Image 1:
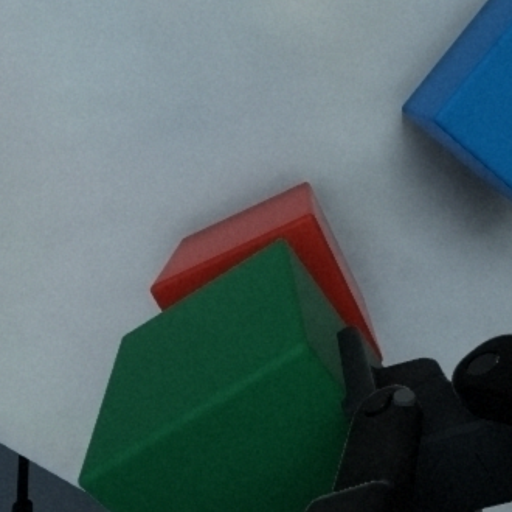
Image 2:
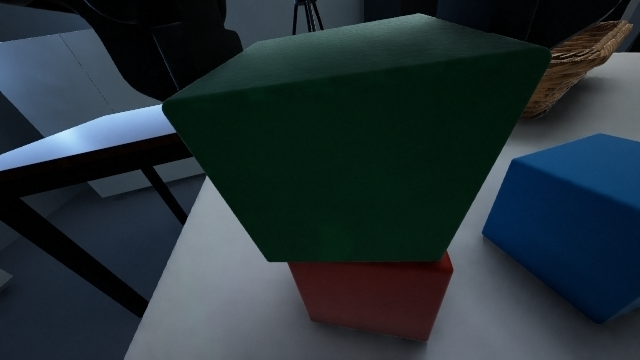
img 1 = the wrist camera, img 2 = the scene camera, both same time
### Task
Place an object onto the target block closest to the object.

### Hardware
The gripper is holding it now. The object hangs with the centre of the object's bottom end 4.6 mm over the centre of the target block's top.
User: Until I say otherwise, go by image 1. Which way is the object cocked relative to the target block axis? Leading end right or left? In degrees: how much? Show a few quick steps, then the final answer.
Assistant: Leading end at (253, 350)
30 mm back along its center line: (258, 425)
If it were straight, that would be at (244, 412)
The difference has a component of 14.8 px right
At about 4.47 px/mm, that's 14.8 / 4.47 = 3.3 mm
Its back end leans asin(3.3 / 30) = 6° that way, so its leading end points left
Answer: 6 degrees left
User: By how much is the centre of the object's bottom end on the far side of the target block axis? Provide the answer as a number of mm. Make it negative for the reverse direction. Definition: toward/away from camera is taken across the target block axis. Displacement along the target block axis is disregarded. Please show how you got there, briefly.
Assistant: Image 1: leading end at (253, 350), target block at (270, 327)
Image 2: leading end at (346, 199), target block at (362, 205)
Let g be the gap along the axis, d the offset away from image 1's camera, and s the offset to the right in image 1
s ≈ -3.8 mm
In image 1 it looks 6.4 mm out along the axis: 0.42 g + 0.91 d + 0.02 s = 6.4
In image 2 it looks 2.2 mm out along the axis: 0.75 g - 0.54 d - 0.39 s = 2.2
Solving: g = 4.6 mm, d = 5.0 mm
Answer: 5.0
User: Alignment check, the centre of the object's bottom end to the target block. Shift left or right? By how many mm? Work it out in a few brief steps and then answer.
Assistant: Leading end at (253, 350), target block at (270, 327)
Gap along the axis ≈ 4.6 mm
Pushed straight on, it lands at (254, 343)
Its miss has a component of 13.7 px left
Scale that way ≈ 3.59 px/mm
Offset = 13.7 / 3.59 = 3.8 mm
Answer: 3.8 mm right
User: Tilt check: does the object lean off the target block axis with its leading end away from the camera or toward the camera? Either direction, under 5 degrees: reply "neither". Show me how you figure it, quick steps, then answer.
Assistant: If it were straight, the object would be seen about 27° from end-on
It's seen about 34° from end-on
Its back end leans 34 - 27 = 7° away from the camera, so its leading end points toward the camera
Answer: toward
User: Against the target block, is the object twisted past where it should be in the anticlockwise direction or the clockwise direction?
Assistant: anticlockwise
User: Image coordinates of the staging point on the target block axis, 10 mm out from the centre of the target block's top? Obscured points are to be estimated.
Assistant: (268, 344)
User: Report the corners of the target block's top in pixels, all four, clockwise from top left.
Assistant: (146, 289), (313, 212), (385, 364), (231, 433)
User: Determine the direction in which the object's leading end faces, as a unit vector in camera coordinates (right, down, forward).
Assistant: [-0.16, -0.38, 0.91]
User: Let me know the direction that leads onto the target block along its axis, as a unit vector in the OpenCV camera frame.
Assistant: [-0.07, -0.26, 0.96]
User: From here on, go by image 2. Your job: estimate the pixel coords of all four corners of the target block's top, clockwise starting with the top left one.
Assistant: (315, 172), (420, 170), (457, 271), (281, 255)
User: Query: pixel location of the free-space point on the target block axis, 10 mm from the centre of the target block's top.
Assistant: (361, 184)
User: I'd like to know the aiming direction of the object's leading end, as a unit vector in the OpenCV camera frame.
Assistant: [0.15, 0.73, 0.67]
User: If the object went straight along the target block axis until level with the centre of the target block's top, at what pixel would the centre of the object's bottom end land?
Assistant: (347, 209)
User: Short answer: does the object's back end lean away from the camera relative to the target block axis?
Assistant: no
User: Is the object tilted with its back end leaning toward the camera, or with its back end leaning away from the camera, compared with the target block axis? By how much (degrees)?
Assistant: 9 degrees toward
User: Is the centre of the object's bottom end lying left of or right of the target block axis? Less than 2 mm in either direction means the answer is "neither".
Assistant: left
